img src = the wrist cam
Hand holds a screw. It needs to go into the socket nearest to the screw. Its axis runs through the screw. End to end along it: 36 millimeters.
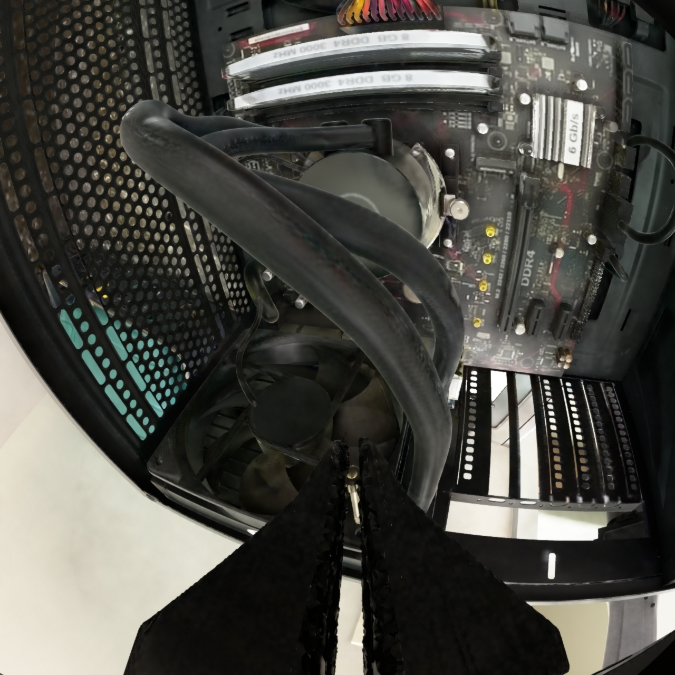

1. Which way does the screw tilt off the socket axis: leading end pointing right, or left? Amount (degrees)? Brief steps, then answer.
Leading end at (359, 520)
30 mm back along its center line: (353, 483)
If it were straight, that would be at (354, 489)
The difference has a component of 0.7 px left
At about 3.13 px/mm, that's 0.7 / 3.13 = 0.2 mm
Its tail end leans asin(0.2 / 30) = 0° that way
Final answer: 0°
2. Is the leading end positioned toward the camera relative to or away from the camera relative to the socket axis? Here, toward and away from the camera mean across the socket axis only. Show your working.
Leading end at (359, 520), socket at (360, 532)
Gap along the axis ≈ 1.2 mm
Pushed straight in, it lands at (359, 521)
Its miss has a component of 11.6 px away from the camera
Scale that way ≈ 2.29 px/mm
Offset = 11.6 / 2.29 = 5.1 mm
Final answer: Away
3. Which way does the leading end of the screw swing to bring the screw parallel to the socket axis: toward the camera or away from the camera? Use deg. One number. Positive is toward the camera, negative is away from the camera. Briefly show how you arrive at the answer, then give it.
If it were straight, the screw would be seen about 20° from end-on
It's seen about 24° from end-on
Its tail end leans 24 - 20 = 4° away from the camera, so its leading end points toward the camera
Final answer: -4
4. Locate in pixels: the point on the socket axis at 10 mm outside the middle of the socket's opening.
(359, 524)
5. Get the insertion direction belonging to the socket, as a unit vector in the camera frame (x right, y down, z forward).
[0.10, 0.78, 0.62]
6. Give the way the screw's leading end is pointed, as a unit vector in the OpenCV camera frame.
[0.11, 0.82, 0.56]
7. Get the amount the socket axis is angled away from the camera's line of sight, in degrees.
18°
